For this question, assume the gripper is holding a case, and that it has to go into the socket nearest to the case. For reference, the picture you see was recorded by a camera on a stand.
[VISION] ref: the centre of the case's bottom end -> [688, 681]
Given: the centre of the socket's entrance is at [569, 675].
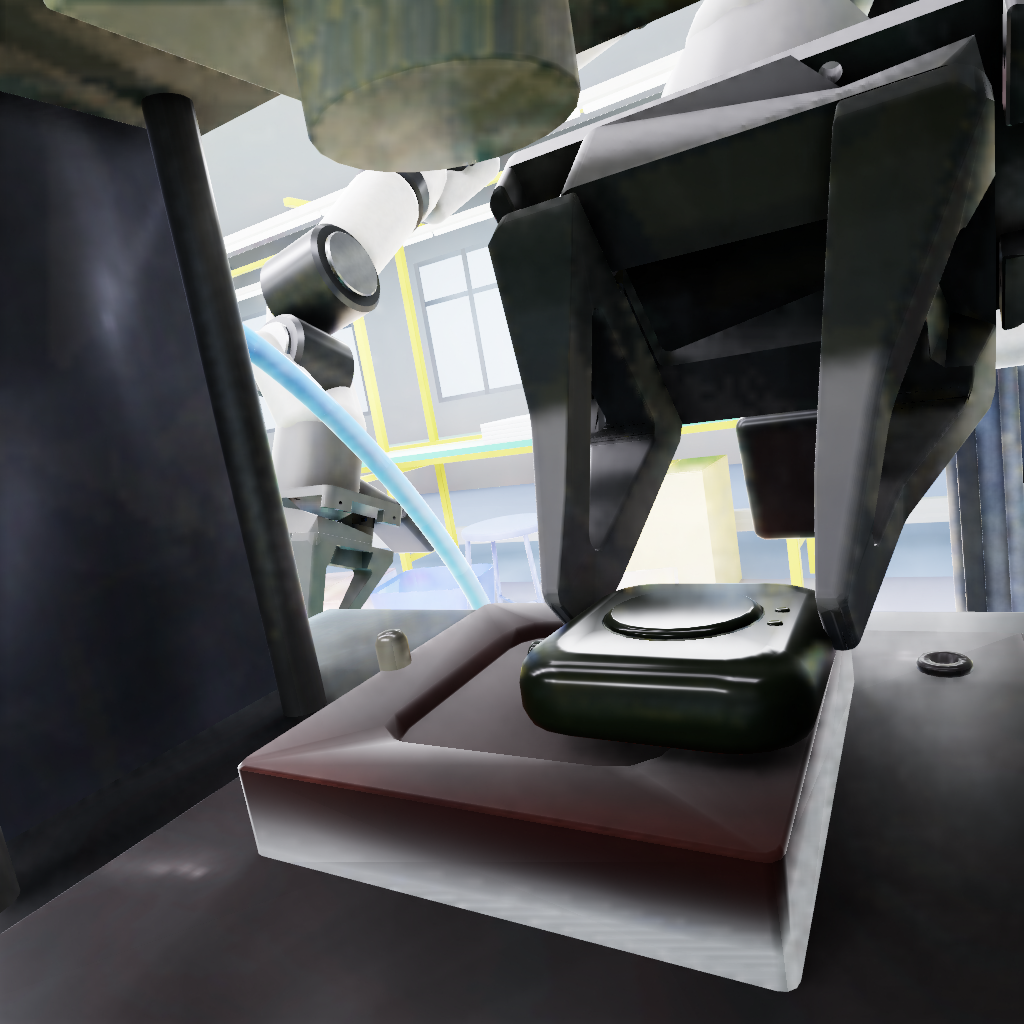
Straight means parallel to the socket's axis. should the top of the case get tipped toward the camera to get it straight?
yes

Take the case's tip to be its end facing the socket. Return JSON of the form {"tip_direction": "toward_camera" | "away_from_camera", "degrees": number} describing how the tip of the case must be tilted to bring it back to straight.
{"tip_direction": "away_from_camera", "degrees": 2}

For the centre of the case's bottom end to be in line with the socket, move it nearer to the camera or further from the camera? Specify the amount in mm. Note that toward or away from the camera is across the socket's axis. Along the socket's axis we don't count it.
12.7 mm further

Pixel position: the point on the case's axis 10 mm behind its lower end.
[681, 616]

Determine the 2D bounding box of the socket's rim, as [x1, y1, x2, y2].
[362, 620, 745, 773]

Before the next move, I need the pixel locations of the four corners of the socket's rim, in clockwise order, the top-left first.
[362, 736], [520, 620], [745, 623], [659, 773]

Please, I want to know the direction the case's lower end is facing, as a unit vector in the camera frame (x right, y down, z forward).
[0.13, 0.98, 0.13]

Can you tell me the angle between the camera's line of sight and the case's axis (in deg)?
68

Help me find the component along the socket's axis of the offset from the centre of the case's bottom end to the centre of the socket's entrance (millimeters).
2.1

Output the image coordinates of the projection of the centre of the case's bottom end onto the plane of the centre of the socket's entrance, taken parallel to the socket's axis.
[690, 694]

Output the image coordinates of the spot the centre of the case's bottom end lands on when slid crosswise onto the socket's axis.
[568, 663]
